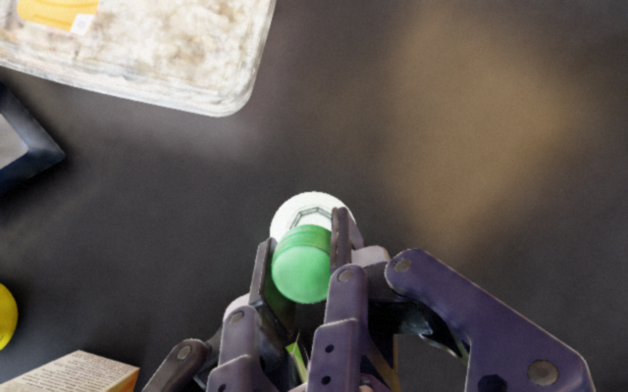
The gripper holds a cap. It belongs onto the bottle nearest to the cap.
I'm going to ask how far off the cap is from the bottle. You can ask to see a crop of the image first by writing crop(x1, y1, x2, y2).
crop(210, 200, 370, 360)
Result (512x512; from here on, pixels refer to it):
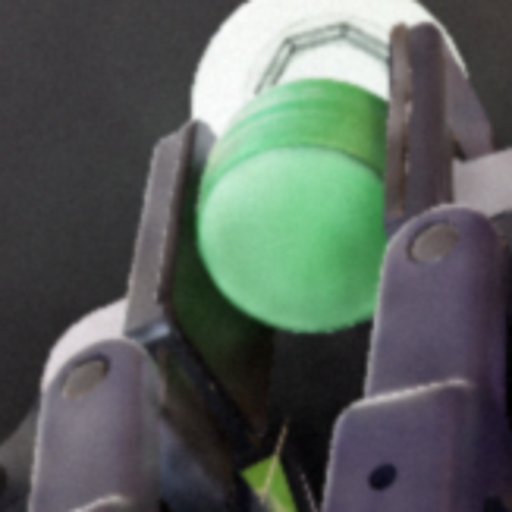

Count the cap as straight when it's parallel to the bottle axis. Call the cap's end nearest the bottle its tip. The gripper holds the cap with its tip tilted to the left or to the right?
The tip is tilted to the right.

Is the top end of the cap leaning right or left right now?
Left

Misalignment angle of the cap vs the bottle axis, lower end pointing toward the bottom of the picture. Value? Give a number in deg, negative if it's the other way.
-25

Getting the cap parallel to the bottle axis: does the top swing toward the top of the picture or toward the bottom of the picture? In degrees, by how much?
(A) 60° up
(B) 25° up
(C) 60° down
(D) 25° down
B

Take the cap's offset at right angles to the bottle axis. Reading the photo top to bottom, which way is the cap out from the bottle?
Toward the bottom

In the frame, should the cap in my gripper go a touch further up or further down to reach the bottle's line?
up
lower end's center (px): [320, 170]
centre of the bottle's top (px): [335, 101]
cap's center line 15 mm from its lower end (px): [308, 229]
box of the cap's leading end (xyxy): [214, 74, 426, 263]
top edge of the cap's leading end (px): [315, 71]
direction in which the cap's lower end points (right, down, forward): [0.08, -0.32, 0.94]
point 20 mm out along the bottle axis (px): [337, 96]

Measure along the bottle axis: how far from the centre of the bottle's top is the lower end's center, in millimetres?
Can't tell exactly when looking along the axis: about 10 to 31 mm. A side view would settle it.
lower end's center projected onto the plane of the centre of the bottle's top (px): [320, 169]
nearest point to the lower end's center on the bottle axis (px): [336, 98]
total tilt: 25°
